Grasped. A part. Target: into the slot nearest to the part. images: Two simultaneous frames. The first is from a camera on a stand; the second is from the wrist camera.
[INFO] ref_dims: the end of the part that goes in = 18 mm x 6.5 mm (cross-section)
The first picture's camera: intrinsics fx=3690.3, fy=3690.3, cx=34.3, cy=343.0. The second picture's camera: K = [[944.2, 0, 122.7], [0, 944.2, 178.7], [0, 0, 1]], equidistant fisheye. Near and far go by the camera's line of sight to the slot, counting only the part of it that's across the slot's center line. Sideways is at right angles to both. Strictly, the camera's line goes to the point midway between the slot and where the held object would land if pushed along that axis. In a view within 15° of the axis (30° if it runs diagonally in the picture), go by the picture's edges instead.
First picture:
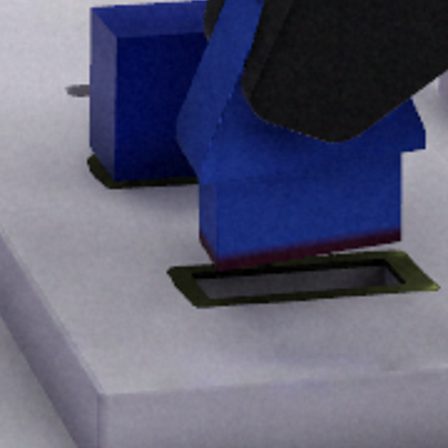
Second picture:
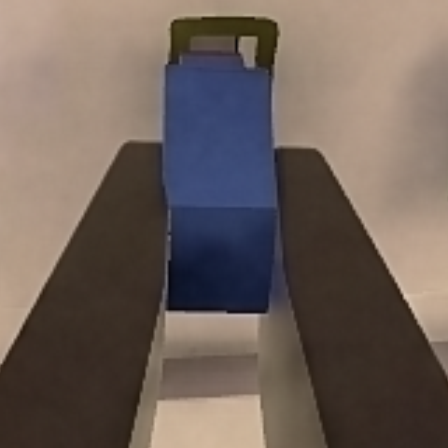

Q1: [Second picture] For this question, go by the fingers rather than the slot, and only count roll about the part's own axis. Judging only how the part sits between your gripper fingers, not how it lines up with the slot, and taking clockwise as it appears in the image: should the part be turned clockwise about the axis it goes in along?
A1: Yes
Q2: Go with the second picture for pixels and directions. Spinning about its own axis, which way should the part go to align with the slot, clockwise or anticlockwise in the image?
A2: It should go clockwise.
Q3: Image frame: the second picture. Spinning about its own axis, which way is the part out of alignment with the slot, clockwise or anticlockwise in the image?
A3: It's out anticlockwise.
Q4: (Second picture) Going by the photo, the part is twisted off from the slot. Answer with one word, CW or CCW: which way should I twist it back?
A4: CW
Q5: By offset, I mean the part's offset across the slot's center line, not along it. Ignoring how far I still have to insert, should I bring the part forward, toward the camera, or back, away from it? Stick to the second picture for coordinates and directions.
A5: I should bring it back.
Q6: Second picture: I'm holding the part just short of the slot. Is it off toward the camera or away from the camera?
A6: It's off toward the camera.
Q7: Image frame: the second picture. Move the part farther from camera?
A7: Yes
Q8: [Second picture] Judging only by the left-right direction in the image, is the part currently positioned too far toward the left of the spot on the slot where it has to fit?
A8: Yes
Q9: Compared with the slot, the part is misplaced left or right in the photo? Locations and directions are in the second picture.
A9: Left
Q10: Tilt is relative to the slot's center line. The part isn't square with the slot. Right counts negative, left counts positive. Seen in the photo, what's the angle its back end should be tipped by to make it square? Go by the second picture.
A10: -6.3°
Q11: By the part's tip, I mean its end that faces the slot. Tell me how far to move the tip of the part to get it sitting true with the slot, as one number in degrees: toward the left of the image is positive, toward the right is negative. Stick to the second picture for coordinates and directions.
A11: 6.3°
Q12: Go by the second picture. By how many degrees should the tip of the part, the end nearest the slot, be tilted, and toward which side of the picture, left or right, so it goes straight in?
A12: 6.3° to the left
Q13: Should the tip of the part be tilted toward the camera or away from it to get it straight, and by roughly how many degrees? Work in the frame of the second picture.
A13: Toward the camera, 7.2°
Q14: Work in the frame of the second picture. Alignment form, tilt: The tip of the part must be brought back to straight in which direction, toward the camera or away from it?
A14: The tip must be brought back 7.2° toward the camera.
